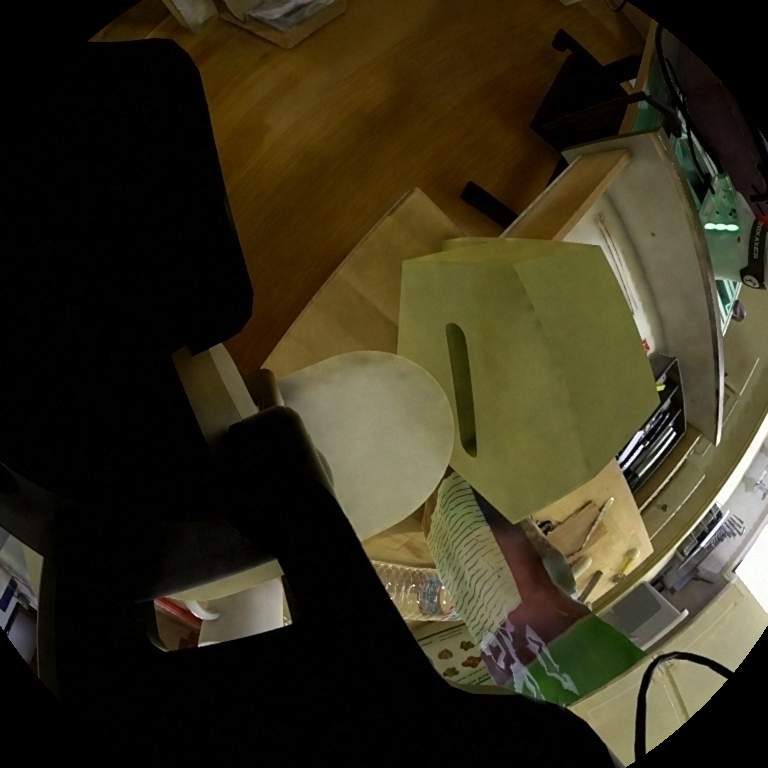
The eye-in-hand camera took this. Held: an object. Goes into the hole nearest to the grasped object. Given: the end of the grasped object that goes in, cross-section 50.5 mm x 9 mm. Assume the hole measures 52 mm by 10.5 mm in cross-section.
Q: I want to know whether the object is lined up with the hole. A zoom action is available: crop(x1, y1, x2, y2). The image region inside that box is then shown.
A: crop(320, 100, 720, 500)
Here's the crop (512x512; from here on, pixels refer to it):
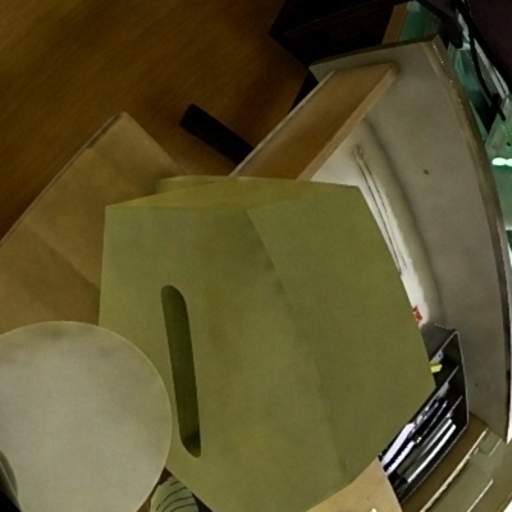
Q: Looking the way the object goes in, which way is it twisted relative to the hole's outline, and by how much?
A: Counterclockwise, 3.7°
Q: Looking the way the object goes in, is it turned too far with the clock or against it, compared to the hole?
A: Against it
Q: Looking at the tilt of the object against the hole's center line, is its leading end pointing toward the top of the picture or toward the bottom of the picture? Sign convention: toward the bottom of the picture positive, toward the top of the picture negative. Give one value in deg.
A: -1.0
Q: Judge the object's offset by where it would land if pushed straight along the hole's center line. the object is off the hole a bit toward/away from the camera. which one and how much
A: toward, 17 mm
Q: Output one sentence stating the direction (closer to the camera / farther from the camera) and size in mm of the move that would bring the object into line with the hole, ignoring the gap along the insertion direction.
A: Move it 17 mm farther from the camera.
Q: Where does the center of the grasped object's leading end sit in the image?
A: (165, 399)
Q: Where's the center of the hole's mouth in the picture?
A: (184, 380)
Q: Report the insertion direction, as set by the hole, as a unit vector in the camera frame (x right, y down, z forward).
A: [0.88, -0.37, 0.28]
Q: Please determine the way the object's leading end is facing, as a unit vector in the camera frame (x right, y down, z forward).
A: [0.88, -0.39, 0.29]
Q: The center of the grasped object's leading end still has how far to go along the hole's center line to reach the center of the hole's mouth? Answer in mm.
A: 15 mm
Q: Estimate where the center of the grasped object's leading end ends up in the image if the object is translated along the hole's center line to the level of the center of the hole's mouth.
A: (219, 372)
